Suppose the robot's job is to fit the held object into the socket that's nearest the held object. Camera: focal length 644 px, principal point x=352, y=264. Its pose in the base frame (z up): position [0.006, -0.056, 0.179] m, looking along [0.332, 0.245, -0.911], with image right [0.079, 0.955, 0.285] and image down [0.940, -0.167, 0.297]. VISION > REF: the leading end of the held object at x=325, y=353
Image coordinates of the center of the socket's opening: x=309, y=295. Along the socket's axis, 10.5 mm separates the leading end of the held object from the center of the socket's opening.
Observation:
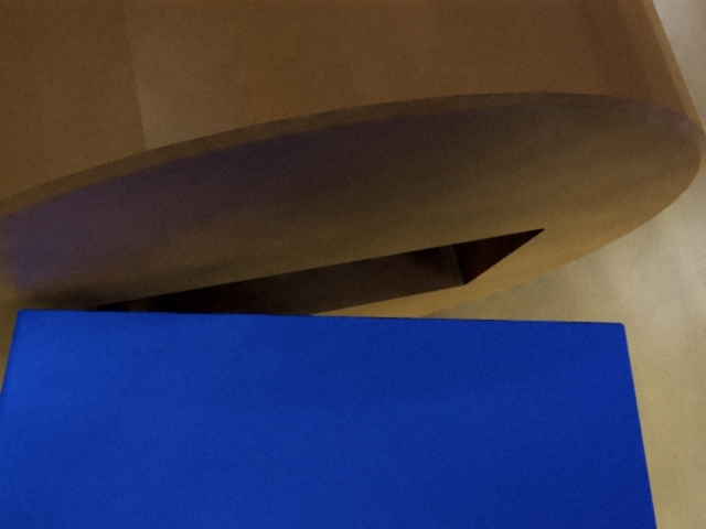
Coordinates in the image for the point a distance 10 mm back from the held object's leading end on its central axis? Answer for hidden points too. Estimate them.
x=324, y=434
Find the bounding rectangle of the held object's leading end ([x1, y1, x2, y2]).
[14, 308, 628, 383]
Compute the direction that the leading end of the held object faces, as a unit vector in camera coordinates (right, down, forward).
[0.00, -0.93, 0.38]
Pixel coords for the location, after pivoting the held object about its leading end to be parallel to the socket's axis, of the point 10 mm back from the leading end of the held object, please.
x=343, y=433
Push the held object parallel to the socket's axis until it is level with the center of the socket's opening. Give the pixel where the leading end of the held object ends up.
x=308, y=273
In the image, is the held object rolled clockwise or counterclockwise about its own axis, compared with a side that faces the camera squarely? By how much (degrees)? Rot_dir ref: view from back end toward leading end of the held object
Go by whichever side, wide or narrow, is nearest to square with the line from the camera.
1° clockwise
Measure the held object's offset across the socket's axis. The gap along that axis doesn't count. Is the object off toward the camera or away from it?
toward
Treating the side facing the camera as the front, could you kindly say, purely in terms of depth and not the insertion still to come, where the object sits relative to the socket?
In front of it
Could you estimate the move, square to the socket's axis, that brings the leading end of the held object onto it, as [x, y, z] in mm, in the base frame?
[7.6, 1.9, -11.2]
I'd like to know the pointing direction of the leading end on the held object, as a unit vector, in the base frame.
[-0.75, 0.25, -0.62]
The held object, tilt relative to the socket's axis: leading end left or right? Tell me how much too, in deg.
13° right
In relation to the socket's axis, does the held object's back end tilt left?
Yes
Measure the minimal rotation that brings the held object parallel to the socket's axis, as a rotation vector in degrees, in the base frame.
[-8, 5, 12]
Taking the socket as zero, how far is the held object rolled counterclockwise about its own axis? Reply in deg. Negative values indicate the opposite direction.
7
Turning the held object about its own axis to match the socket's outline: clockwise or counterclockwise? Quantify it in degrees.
7° clockwise
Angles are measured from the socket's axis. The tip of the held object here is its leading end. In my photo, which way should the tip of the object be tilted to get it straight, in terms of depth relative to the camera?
Toward the camera
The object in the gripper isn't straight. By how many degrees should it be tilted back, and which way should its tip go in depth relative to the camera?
8°, tip toward the camera
